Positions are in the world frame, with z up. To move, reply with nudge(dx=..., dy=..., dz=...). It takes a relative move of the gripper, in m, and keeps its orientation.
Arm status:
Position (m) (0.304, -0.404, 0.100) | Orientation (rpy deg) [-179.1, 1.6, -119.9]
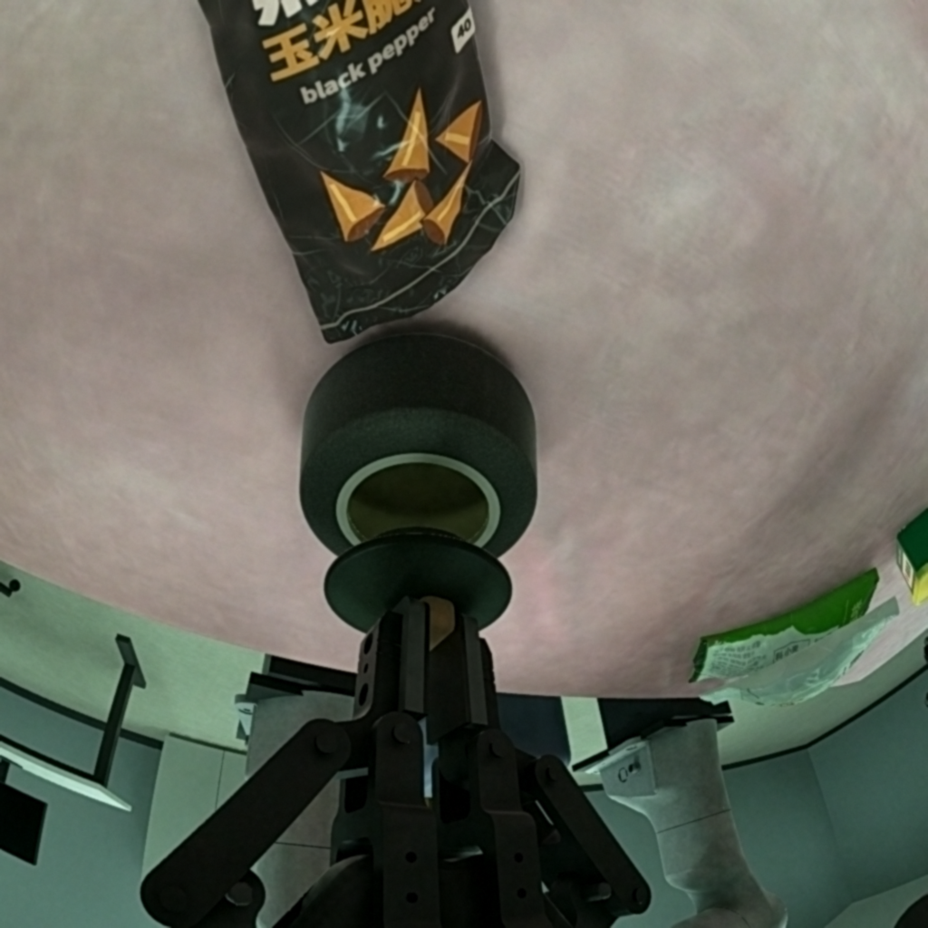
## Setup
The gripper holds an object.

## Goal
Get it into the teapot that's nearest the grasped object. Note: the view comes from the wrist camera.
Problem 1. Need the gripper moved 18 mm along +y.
nudge(dx=0.000, dy=0.018, dz=0.000)
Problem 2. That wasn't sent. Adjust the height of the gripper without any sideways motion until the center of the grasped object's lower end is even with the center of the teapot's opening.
nudge(dx=0.000, dy=0.000, dz=-0.018)
